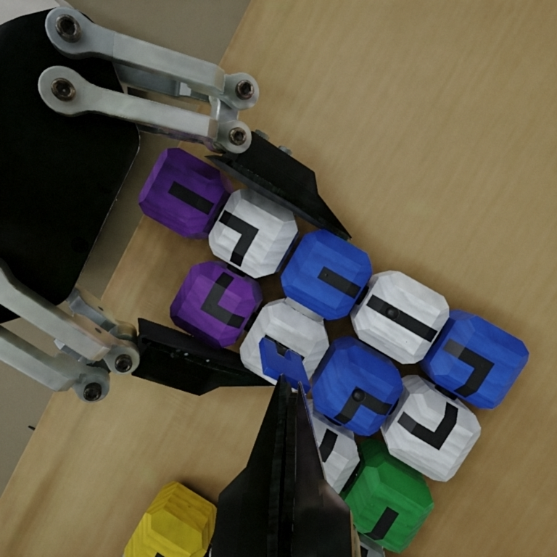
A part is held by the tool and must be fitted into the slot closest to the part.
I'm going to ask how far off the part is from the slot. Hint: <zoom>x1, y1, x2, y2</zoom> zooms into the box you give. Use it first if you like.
<zoom>230, 300, 330, 400</zoom>
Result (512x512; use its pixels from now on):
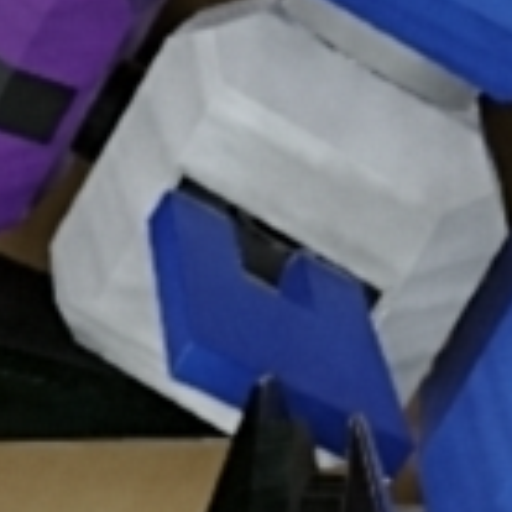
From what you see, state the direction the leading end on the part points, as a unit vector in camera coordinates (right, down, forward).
[-0.12, -0.31, 0.94]
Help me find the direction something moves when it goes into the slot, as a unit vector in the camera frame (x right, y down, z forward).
[0.10, -0.04, 0.99]
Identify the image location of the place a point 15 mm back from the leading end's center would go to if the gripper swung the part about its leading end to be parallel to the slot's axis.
(227, 287)
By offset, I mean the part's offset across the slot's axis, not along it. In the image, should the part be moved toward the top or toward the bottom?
Bottom
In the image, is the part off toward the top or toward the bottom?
Top
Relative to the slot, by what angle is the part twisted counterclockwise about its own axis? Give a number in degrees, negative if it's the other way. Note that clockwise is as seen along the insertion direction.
-1
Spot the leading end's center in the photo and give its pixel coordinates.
(250, 235)
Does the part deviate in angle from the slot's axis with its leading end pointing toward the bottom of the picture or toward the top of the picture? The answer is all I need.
up
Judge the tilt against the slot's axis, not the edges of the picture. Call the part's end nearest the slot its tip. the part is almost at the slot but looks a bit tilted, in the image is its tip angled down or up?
its tip is angled up.
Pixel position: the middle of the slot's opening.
(269, 255)
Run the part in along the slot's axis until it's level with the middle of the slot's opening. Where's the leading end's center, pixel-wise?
(256, 221)
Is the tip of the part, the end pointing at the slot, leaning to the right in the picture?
No
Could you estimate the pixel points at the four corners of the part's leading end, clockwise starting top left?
(164, 177), (348, 268), (332, 291), (149, 201)
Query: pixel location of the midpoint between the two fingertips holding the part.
(317, 381)
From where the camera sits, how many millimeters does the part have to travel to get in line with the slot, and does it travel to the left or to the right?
1 mm, to the right
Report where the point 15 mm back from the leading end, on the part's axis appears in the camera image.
(278, 348)
